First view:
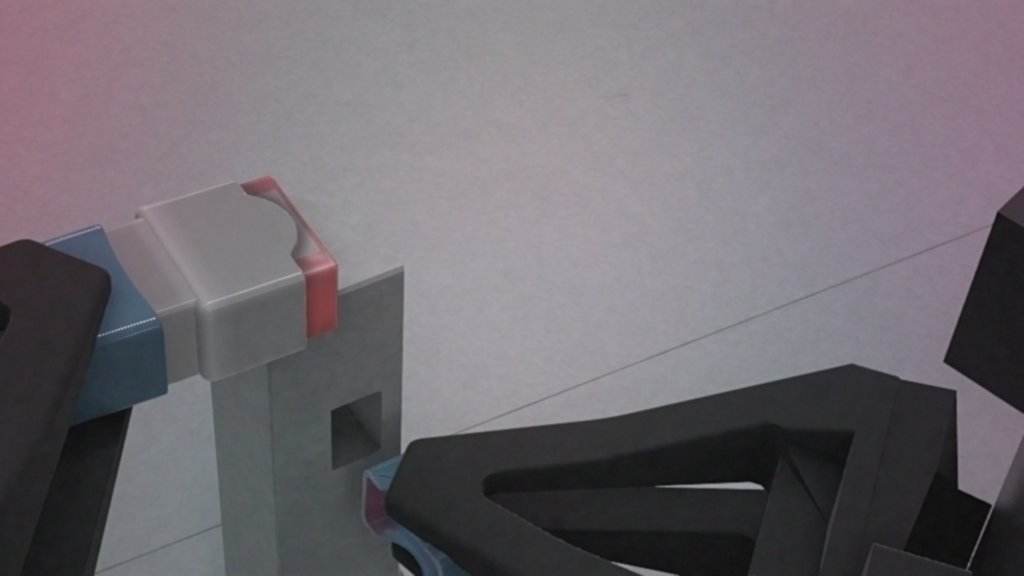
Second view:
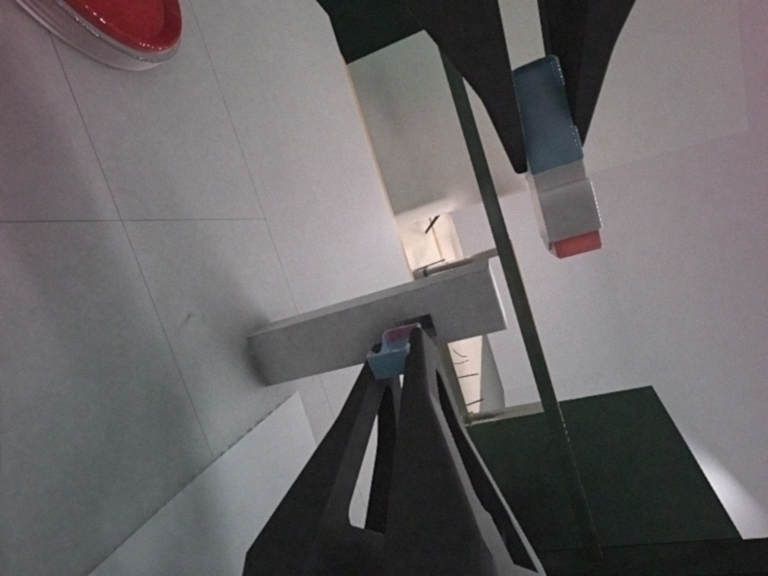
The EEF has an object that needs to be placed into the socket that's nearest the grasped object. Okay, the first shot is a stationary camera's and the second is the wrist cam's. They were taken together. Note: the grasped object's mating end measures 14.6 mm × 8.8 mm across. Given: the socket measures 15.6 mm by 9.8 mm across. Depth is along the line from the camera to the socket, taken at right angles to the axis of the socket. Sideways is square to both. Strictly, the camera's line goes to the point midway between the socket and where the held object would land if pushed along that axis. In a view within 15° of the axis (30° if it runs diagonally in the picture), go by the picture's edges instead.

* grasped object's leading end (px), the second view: [406, 336]
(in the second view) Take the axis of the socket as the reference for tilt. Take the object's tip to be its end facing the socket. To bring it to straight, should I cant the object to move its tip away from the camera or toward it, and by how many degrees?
Tip away from the camera, 5°
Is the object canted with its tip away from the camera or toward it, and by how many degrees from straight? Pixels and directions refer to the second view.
Tip toward the camera, 5°
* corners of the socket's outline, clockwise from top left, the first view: [330, 410], [381, 389], [381, 450], [331, 471]
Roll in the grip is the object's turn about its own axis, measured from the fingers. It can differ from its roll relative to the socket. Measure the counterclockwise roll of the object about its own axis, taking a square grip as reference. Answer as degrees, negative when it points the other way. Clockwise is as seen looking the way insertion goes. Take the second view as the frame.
-1
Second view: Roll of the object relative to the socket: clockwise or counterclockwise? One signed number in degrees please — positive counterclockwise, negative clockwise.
0
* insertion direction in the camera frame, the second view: [0.24, -0.21, 0.95]
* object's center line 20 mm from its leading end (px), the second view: [392, 361]
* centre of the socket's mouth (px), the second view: [415, 329]
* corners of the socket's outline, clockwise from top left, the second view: [393, 322], [430, 313], [437, 336], [401, 344]
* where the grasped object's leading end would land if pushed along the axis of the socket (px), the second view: [411, 327]
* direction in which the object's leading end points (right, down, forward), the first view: [-0.59, -0.63, 0.51]
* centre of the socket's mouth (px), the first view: [356, 430]
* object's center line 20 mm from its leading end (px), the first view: [451, 565]
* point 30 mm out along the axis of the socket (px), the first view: [446, 551]
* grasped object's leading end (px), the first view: [383, 482]
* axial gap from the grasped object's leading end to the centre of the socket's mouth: 11.4 mm
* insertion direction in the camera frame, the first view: [-0.53, -0.61, 0.59]
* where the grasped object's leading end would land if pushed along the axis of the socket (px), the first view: [350, 437]
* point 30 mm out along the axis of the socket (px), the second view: [400, 357]
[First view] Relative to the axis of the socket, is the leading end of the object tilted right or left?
left
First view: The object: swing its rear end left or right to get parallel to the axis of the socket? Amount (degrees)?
left, 2°
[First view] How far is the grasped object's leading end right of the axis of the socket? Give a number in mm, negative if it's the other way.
-1.6
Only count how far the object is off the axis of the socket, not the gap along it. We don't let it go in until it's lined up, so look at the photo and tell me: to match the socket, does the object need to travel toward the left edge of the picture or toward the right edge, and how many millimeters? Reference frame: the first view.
Toward the right edge, 1.6 mm
